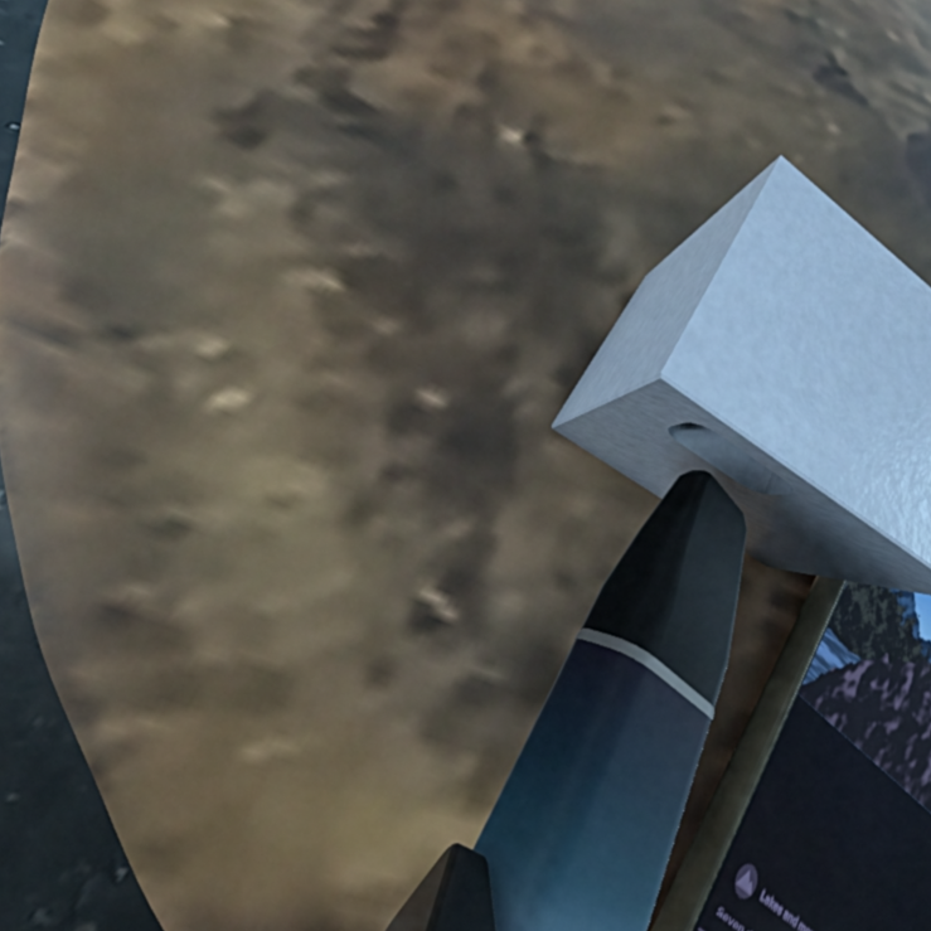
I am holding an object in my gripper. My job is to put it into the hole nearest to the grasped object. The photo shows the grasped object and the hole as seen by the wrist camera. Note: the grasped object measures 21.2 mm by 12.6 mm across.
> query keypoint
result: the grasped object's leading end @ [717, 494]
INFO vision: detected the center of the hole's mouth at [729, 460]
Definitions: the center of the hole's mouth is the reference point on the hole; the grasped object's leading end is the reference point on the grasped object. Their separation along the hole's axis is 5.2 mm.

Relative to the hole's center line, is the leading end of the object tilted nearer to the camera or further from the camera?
Further

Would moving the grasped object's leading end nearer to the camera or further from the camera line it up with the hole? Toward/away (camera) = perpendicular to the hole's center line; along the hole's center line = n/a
Nearer

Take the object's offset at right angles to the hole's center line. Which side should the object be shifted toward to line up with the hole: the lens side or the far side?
the lens side

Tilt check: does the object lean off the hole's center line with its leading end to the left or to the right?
Left

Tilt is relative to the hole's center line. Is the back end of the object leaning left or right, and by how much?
Right, 2°

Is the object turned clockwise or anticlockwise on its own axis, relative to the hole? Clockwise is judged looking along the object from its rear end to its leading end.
Clockwise

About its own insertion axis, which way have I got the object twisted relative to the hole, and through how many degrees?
Clockwise, through 21 degrees.

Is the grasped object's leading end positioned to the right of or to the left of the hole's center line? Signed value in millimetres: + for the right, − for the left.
+0.3

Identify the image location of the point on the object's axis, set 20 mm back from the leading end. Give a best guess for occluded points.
[668, 618]

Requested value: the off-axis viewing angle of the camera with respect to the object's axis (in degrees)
64

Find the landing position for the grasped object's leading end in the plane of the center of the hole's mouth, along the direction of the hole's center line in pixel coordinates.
[729, 465]

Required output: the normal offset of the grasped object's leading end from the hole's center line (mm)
2.5
